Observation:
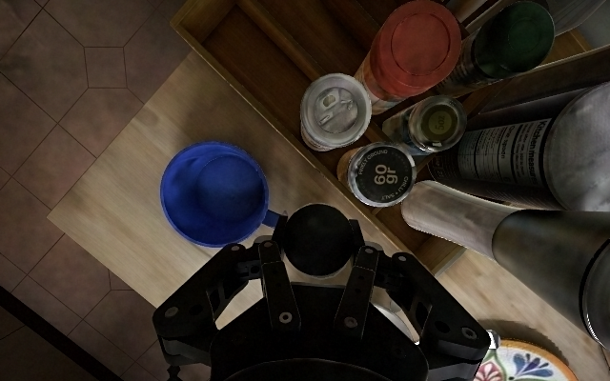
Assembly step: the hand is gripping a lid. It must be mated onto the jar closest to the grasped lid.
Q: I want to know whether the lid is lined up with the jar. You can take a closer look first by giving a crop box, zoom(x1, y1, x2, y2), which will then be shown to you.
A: zoom(230, 150, 380, 300)
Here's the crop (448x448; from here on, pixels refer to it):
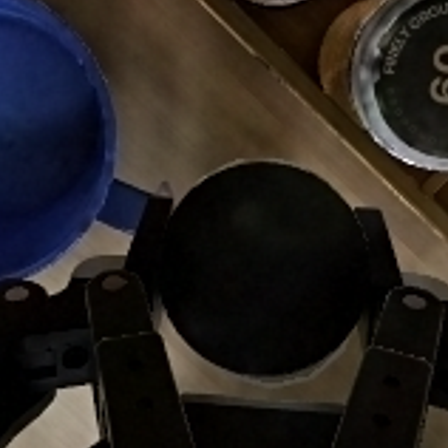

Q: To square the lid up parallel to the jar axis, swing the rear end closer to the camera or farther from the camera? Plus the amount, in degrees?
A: farther, 7.5°

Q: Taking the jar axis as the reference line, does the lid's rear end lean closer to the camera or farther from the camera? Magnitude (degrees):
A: closer, 7.5°

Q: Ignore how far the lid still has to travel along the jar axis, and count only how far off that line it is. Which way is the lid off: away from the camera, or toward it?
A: toward

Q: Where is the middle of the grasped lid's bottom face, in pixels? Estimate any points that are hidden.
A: (262, 257)

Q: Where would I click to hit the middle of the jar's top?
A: (274, 309)

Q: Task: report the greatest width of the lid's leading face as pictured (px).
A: 200 px

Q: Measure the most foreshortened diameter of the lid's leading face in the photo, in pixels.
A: 197 px

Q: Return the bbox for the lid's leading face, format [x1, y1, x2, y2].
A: [163, 157, 362, 357]

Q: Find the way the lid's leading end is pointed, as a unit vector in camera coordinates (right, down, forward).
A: [0.04, -0.01, 1.00]

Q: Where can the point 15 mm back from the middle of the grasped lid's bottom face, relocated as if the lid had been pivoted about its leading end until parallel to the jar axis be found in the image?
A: (266, 277)

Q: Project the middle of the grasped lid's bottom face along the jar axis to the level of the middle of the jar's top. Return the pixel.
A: (260, 249)

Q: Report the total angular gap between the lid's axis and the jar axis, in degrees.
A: 7.8°
